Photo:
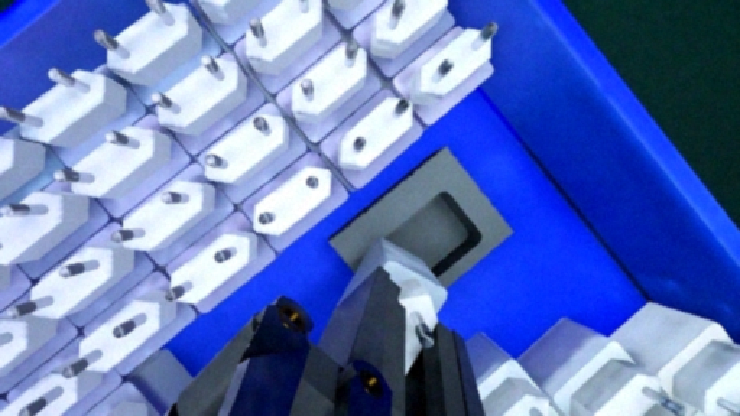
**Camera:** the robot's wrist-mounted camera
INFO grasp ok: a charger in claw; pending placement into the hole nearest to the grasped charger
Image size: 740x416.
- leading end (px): [380, 285]
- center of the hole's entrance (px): [429, 242]
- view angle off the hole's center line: 13°
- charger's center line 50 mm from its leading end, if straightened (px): [397, 312]
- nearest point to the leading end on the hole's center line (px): [431, 243]
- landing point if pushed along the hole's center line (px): [379, 284]
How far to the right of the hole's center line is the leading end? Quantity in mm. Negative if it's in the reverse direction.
-22.0
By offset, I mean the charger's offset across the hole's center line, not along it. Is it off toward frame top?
No
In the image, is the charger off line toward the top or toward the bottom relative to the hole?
Toward the bottom
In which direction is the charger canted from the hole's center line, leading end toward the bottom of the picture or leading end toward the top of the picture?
up
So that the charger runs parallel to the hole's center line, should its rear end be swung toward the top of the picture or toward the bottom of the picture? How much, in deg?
up, 7°
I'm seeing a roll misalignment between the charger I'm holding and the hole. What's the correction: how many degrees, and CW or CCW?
22° CW
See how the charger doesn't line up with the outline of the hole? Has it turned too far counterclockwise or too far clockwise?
counterclockwise
